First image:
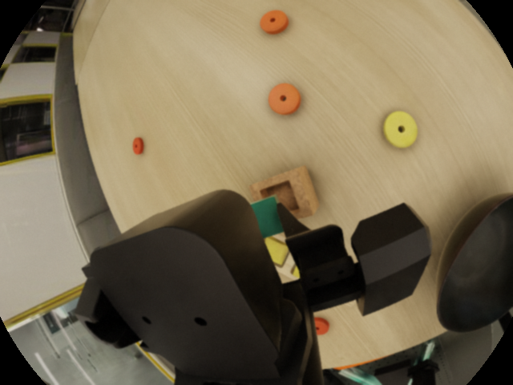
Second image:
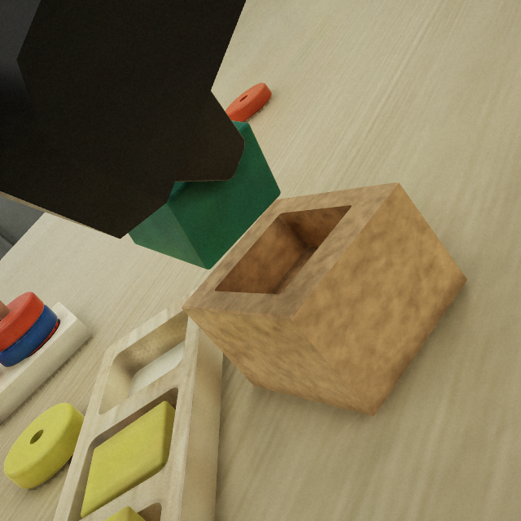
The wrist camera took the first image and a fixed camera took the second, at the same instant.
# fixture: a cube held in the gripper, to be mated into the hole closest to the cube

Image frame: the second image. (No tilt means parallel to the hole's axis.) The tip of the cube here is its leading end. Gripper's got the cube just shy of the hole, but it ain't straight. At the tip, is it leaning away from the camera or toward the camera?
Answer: Away
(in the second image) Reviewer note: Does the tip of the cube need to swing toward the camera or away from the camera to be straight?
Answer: The tip needs to swing 16.6° toward the camera.
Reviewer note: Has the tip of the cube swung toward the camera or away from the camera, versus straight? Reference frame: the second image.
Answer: The tip has swung 16.6° away from the camera.
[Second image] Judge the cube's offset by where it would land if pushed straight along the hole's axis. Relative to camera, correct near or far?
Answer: Near
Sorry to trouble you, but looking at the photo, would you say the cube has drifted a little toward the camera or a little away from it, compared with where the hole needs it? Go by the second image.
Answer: away
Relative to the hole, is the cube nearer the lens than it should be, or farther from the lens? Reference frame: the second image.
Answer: Farther
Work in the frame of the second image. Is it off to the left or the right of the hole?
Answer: left
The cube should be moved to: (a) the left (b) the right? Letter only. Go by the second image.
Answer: b
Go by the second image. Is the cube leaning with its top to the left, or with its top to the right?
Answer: Top to the right
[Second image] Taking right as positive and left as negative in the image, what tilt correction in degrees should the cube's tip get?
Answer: 9.9°
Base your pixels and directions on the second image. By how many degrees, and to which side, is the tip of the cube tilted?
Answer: 9.9° to the left
